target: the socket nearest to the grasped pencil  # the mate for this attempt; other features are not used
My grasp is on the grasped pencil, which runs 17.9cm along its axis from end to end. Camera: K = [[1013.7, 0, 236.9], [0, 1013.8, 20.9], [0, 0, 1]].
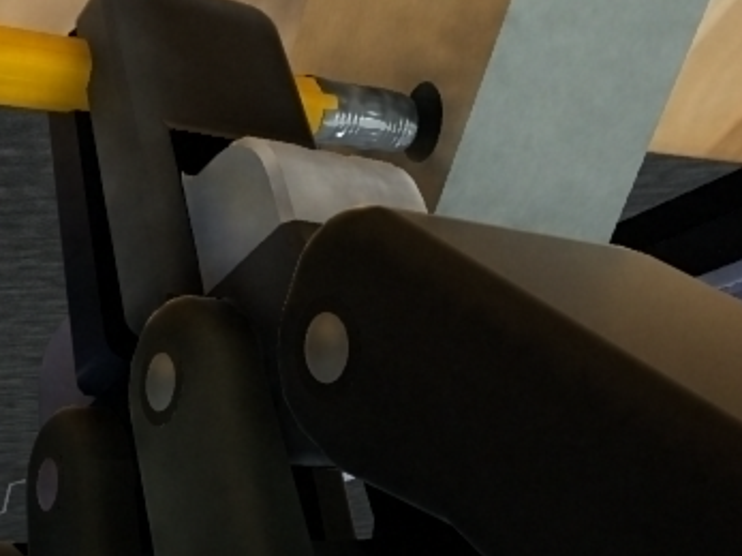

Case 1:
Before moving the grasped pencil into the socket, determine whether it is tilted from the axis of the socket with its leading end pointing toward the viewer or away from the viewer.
away

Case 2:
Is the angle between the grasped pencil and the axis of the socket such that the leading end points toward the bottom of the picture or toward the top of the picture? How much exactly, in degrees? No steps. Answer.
up, 1°

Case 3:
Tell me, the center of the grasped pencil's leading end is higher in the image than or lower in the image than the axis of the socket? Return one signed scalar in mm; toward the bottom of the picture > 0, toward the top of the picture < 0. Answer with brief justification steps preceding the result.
Leading end at (397, 122), socket at (421, 121)
Gap along the axis ≈ 3.5 mm
Pushed straight in, it lands at (422, 126)
Its miss has a component of 4.7 px toward the bottom of the picture
Scale that way ≈ 7.88 px/mm
Offset = 4.7 / 7.88 = 0.6 mm
Answer: +0.6
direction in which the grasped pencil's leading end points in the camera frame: [0.80, 0.16, 0.58]
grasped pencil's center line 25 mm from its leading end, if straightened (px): (209, 91)
